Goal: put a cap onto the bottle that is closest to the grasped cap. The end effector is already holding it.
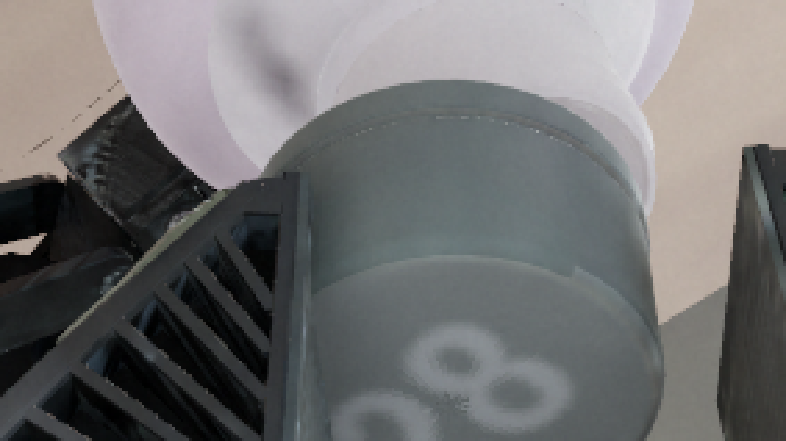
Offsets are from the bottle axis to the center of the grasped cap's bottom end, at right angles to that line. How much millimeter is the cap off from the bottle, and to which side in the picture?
5.8 mm to the left
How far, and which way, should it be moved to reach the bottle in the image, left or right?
5.8 mm right
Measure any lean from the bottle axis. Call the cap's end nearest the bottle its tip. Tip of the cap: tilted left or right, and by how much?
Right by 12°
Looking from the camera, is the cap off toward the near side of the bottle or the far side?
Near side
